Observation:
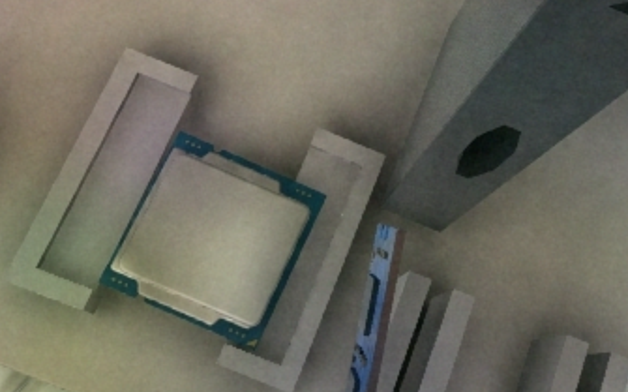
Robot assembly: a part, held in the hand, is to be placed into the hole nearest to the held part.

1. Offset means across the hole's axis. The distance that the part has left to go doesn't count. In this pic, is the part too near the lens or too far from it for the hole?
Too near
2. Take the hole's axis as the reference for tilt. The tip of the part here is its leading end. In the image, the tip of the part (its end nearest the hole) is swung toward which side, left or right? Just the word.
left
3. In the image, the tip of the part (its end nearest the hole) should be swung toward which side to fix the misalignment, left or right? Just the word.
right
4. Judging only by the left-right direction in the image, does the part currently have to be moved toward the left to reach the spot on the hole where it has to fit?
No
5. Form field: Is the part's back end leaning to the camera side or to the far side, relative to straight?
The back end leans 13° to the far side.
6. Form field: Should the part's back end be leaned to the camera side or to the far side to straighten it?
The back end should be leaned 13° to the camera side.
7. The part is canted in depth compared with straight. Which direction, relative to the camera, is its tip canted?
Toward the camera
